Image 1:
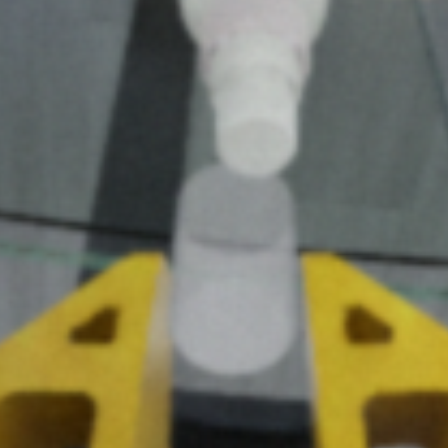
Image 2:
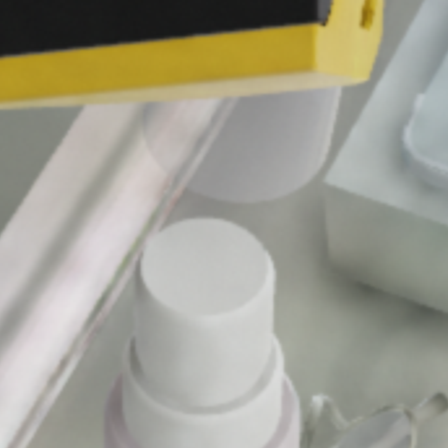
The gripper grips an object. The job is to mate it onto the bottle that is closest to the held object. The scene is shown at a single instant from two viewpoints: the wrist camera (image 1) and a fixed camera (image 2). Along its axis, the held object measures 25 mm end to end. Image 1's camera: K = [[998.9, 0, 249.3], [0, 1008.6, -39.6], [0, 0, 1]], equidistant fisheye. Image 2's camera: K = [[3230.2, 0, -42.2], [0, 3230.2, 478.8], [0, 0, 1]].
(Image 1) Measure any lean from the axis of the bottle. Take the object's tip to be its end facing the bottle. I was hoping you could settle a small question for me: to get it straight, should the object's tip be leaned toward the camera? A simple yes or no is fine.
Yes
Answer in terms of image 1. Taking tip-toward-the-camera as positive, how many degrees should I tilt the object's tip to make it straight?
5.8 degrees
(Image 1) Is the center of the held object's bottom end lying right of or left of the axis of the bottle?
Left
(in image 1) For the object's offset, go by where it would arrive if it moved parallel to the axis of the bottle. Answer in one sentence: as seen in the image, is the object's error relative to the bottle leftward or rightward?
Its error is leftward.
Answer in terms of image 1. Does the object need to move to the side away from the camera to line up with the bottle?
Yes
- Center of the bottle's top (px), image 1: (255, 148)
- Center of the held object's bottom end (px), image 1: (235, 210)
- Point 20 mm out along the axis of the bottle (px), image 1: (254, 239)
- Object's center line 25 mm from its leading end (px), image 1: (232, 334)
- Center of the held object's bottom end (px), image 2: (236, 129)
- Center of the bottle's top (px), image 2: (204, 265)
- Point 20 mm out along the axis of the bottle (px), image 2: (210, 114)
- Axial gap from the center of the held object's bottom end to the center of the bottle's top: 15.8 mm
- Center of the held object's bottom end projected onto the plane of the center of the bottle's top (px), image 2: (230, 247)
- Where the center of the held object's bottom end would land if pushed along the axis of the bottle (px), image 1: (238, 139)
